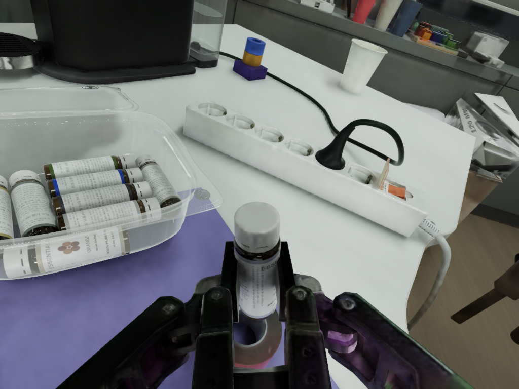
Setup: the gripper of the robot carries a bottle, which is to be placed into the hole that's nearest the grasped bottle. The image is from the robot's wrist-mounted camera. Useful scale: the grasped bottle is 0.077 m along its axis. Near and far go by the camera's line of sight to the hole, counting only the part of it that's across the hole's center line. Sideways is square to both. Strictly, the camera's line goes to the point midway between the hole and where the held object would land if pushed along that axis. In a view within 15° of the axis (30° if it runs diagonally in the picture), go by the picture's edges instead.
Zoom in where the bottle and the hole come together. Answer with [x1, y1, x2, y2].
[190, 209, 370, 389]
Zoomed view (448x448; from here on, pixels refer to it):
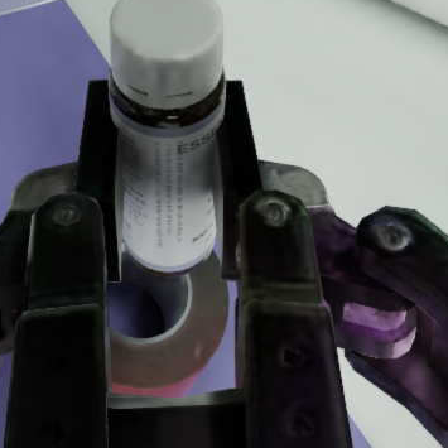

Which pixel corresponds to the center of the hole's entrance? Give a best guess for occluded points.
(141, 287)

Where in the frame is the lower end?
(168, 234)

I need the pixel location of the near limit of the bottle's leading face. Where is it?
(150, 275)

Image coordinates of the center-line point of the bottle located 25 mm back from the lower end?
(168, 177)

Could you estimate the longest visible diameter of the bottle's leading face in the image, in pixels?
92

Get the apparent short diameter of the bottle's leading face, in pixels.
85

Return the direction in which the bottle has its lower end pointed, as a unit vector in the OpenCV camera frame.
[0.00, 0.76, 0.65]

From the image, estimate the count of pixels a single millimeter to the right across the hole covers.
3.7

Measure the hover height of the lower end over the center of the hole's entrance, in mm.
27.7

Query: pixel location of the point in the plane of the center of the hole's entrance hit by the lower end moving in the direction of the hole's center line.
(143, 285)

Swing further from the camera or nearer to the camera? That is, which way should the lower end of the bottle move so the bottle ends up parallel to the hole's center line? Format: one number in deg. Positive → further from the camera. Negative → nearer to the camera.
-6.4

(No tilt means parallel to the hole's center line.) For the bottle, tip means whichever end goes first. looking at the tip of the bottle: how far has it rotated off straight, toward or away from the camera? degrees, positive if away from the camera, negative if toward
+6.4°

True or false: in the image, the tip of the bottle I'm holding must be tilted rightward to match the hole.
False

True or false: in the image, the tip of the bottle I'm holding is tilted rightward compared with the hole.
True

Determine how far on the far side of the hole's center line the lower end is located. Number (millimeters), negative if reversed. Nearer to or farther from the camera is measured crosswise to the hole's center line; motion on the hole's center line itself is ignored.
0.8

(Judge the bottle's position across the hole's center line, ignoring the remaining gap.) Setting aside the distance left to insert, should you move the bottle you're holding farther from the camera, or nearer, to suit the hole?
Nearer

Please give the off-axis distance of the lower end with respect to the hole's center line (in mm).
0.9
